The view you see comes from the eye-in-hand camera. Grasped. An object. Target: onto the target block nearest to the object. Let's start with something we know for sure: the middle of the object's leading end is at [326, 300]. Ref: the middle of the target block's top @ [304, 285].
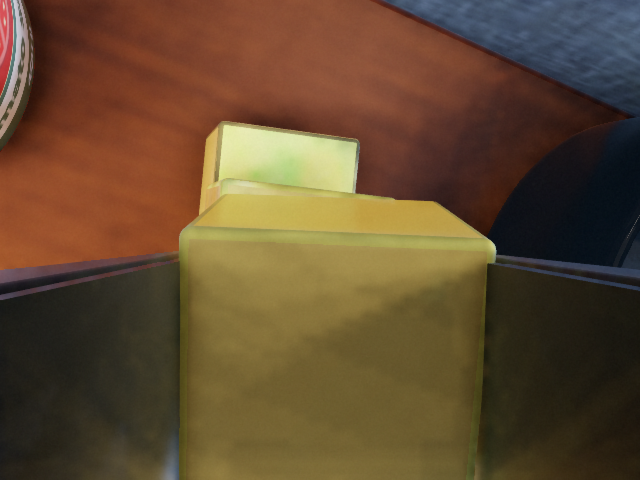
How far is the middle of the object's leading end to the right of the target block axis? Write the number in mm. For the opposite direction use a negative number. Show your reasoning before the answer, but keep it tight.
Leading end at [326, 300], target block at [304, 285]
Gap along the axis ≈ 14.3 mm
Pushed straight on, it lands at [303, 288]
Its miss has a component of 1.7 px left
Scale that way ≈ 6.19 px/mm
Offset = 1.7 / 6.19 = 0.3 mm
Answer: -0.3
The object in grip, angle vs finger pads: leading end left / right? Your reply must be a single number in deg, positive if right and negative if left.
0
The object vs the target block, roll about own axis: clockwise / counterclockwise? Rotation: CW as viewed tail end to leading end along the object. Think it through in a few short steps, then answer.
Across its leading end, its midline runs from [217, 295] to [434, 305]
Matched to the target block, that would run from [217, 287] to [433, 312]
So it's rolled about 4° counterclockwise
Answer: counterclockwise
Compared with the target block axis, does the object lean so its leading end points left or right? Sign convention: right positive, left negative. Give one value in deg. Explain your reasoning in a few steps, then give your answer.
Leading end at [326, 300]
20 mm back along its center line: [330, 349]
If it were straight, that would be at [374, 324]
The difference has a component of 41.2 px left
At about 8.81 px/mm, that's 41.2 / 8.81 = 4.7 mm
Its tail end leans asin(4.7 / 20) = 14° that way, so its leading end points right
Answer: 14
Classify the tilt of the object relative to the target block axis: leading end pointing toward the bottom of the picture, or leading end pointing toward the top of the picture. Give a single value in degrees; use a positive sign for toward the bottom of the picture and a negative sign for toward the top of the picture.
-8
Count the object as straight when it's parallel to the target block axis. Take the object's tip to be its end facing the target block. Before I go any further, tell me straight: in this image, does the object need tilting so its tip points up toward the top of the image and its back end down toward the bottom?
No
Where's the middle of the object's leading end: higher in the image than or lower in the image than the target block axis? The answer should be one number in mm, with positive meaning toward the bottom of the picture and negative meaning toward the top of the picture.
0.4
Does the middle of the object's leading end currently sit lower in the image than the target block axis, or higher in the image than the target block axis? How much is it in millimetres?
0.4 mm lower
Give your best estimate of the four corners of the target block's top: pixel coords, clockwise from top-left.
[222, 176], [401, 196], [381, 386], [202, 379]
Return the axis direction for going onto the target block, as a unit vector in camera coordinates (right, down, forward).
[-0.25, -0.05, 0.97]
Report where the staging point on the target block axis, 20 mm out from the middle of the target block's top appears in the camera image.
[340, 302]
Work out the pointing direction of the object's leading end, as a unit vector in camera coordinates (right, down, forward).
[-0.01, -0.18, 0.98]
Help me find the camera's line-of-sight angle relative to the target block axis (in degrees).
15
